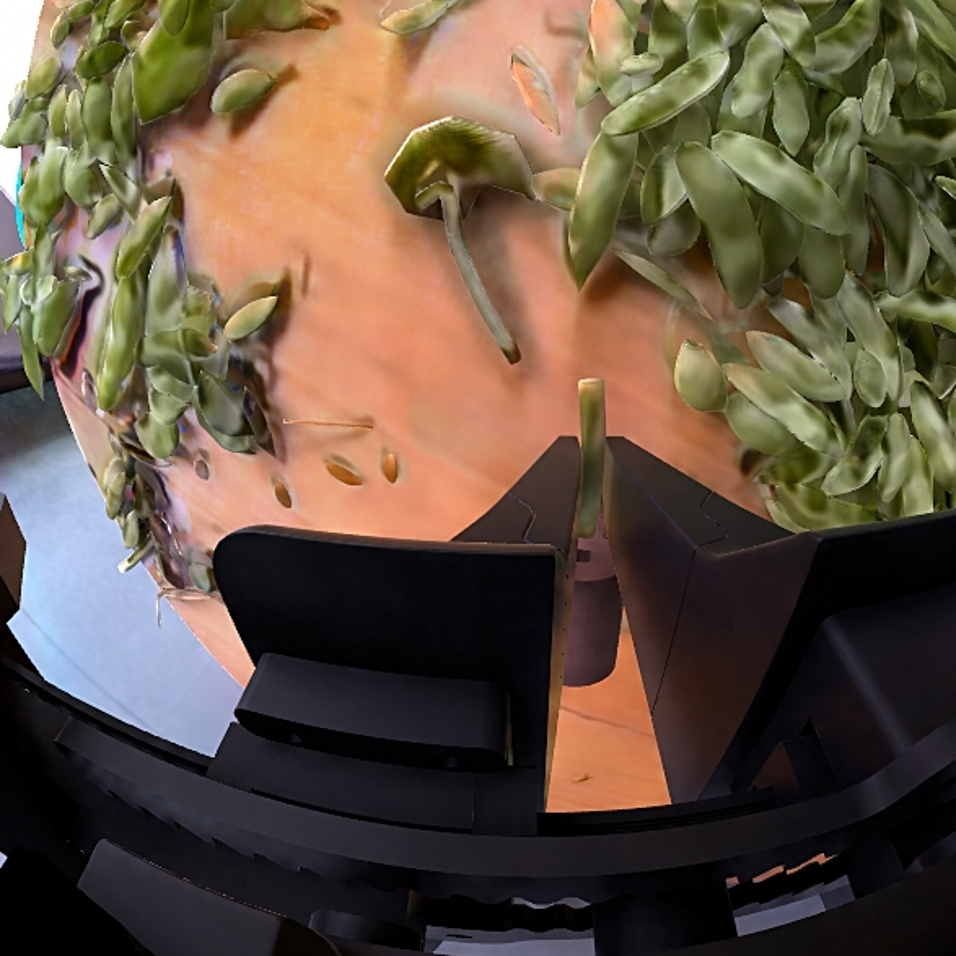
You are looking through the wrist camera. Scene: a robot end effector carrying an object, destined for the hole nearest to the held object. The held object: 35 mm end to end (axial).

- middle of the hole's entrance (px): (581, 555)
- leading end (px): (584, 533)
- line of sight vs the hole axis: 59.7°
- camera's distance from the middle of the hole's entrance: 12.4 cm
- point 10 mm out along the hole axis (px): (584, 518)
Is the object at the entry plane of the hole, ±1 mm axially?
no
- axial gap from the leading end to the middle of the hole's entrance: 8.4 mm
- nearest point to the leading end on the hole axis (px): (583, 524)
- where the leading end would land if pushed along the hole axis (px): (582, 565)
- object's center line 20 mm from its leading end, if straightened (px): (590, 448)
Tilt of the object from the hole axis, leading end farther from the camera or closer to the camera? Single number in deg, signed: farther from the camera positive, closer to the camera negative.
0.7
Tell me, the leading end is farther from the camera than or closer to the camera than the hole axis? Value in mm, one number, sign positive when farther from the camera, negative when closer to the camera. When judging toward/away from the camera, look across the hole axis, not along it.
-4.5
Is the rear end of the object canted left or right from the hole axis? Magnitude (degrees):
0.6° left
